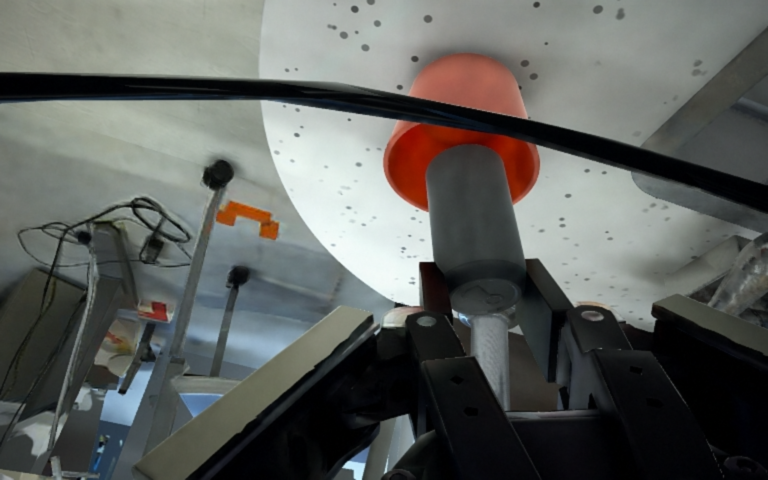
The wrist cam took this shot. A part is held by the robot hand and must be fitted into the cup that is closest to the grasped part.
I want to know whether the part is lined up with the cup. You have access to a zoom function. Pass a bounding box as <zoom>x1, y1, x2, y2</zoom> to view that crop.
<zoom>310, 0, 660, 350</zoom>
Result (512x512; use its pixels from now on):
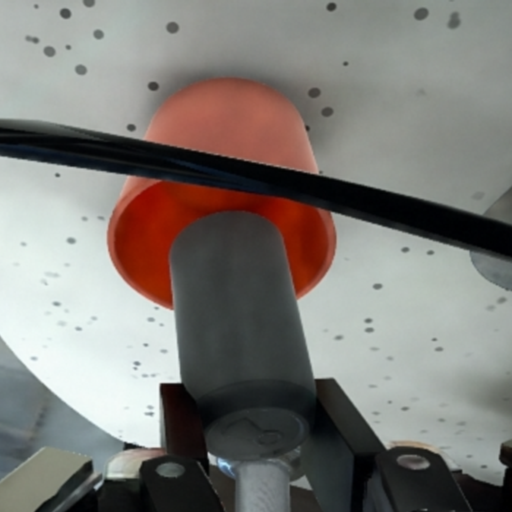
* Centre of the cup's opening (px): (218, 250)
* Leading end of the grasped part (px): (225, 247)
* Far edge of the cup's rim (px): (215, 315)
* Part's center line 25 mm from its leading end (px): (237, 327)
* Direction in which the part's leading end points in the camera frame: [-0.02, -0.80, 0.59]
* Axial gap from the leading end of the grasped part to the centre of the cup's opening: 3 mm
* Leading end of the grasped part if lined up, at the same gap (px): (218, 260)
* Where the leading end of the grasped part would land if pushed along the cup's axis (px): (225, 237)
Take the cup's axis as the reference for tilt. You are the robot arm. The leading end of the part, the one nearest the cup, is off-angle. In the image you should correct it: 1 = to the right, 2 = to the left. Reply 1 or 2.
1
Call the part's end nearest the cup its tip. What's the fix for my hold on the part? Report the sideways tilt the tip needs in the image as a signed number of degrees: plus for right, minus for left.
9°
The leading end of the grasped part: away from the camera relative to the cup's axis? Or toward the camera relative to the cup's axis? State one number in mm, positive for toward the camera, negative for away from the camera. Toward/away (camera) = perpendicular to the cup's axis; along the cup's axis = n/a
5
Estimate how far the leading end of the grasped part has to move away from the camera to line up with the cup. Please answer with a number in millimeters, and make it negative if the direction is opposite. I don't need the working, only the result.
5
